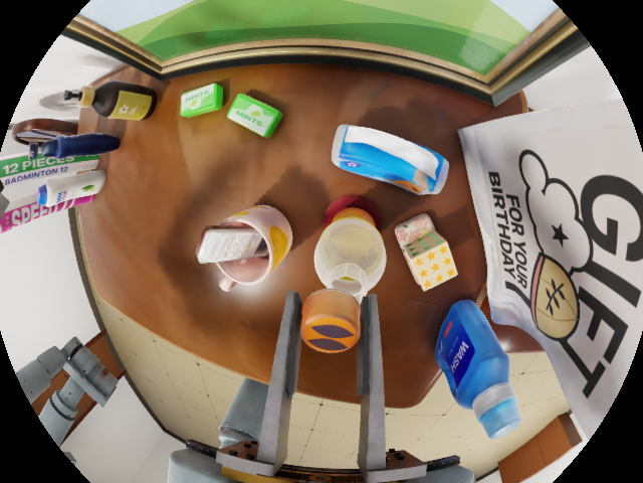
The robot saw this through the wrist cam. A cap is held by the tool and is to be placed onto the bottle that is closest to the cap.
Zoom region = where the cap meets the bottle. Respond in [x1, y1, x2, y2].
[270, 240, 400, 370]
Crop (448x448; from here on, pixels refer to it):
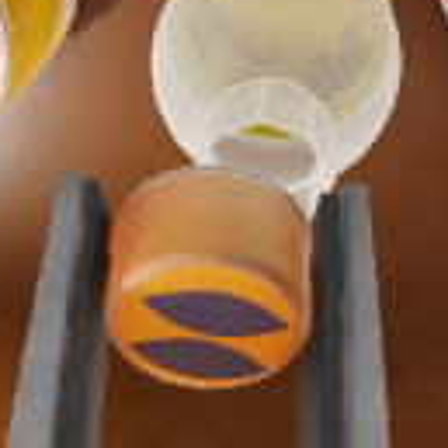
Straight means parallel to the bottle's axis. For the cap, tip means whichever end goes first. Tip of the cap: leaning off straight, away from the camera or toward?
Toward
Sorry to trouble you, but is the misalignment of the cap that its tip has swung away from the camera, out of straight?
No
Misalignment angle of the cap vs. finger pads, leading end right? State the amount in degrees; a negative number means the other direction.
0
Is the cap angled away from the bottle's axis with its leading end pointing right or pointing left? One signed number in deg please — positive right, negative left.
-5
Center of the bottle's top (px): (262, 180)
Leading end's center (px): (211, 243)
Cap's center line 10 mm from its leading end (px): (209, 284)
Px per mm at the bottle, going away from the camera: 4.3
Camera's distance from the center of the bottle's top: 15.8 cm
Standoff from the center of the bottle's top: 25.7 mm
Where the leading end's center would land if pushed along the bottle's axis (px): (226, 168)
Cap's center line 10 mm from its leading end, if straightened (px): (204, 279)
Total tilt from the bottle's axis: 8°
